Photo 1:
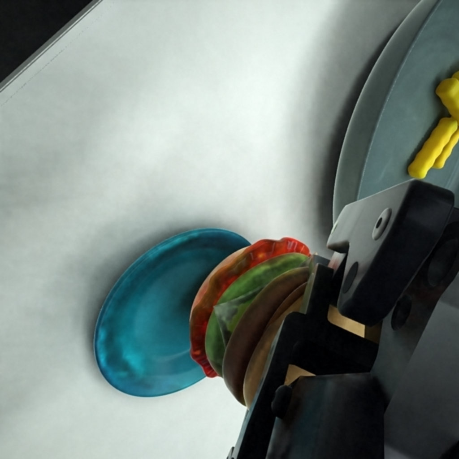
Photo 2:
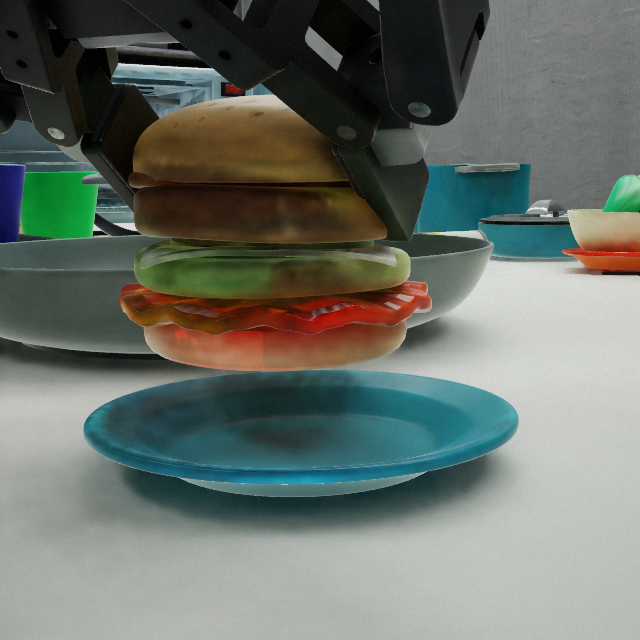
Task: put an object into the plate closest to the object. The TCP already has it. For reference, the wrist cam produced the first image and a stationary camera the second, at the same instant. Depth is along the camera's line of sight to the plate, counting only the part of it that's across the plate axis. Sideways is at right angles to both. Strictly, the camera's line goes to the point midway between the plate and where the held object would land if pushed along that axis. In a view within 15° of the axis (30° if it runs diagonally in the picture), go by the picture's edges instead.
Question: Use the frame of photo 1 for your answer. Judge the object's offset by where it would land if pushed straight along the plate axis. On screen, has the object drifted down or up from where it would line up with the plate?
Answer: Up
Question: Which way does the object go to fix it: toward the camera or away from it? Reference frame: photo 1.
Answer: Toward the camera, 5.4 mm.
